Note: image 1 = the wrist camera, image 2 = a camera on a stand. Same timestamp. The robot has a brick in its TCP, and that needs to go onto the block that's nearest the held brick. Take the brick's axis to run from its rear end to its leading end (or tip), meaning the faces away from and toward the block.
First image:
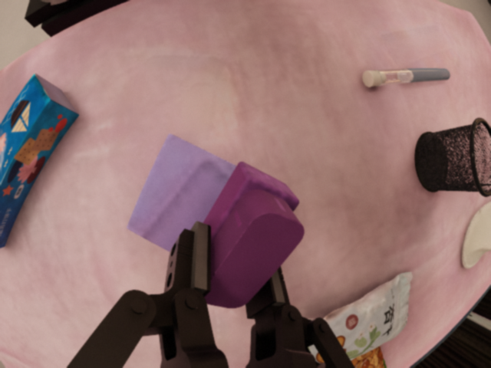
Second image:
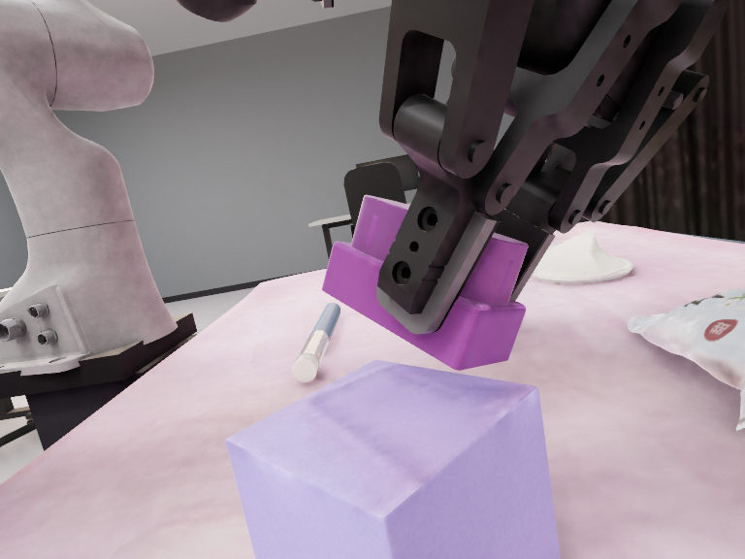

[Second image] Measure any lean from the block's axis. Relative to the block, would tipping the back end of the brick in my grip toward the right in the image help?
No

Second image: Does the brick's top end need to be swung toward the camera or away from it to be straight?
The top end needs to be swung away from the camera.

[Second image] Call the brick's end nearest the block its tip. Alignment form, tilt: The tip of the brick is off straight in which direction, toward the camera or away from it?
The tip is off straight by 4° away from the camera.

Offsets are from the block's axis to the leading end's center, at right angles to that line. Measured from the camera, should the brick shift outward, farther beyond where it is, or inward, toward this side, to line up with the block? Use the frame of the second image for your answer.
Inward

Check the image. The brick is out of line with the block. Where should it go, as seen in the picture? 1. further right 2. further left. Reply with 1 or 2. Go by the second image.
2

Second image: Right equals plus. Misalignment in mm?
15 mm

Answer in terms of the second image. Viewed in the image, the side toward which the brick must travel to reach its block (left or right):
Left
